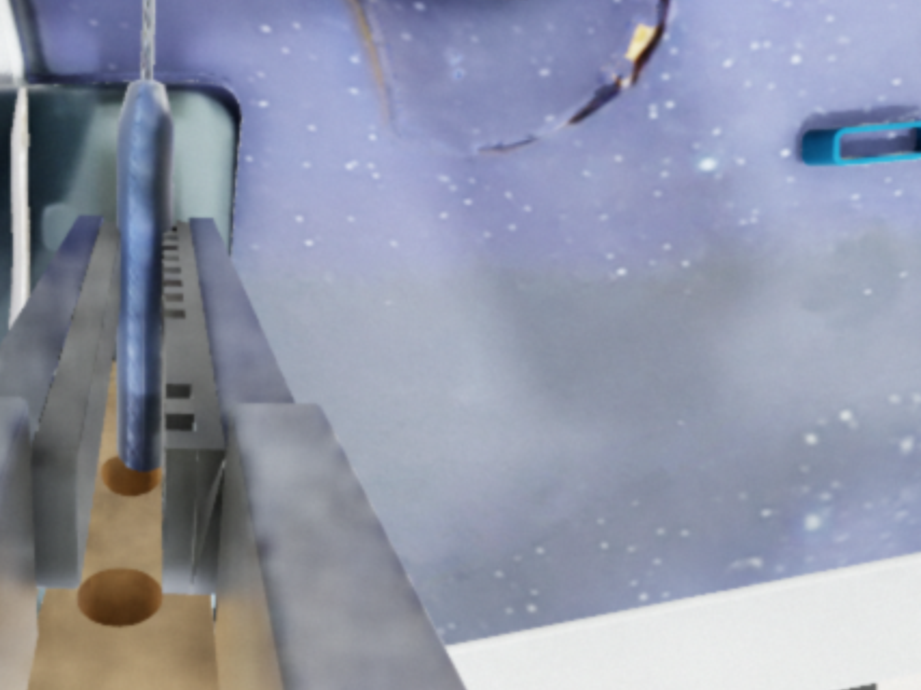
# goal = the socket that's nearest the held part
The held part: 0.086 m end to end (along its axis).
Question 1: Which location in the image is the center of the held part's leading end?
(144, 453)

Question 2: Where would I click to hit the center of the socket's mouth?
(131, 473)

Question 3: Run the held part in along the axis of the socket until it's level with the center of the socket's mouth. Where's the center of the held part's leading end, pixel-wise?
(143, 488)

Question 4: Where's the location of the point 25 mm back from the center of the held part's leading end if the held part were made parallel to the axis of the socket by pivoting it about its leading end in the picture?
(146, 289)

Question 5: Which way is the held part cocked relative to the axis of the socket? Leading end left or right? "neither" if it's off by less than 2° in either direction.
neither

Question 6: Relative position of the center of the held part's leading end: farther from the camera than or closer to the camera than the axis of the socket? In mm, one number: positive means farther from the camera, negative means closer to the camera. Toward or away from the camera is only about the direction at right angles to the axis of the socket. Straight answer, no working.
-5

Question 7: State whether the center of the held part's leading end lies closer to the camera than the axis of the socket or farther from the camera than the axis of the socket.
closer

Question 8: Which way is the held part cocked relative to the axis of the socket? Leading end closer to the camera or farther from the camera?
farther

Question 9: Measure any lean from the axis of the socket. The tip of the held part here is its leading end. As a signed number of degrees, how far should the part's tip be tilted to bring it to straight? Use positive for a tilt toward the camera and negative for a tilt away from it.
+3.6°
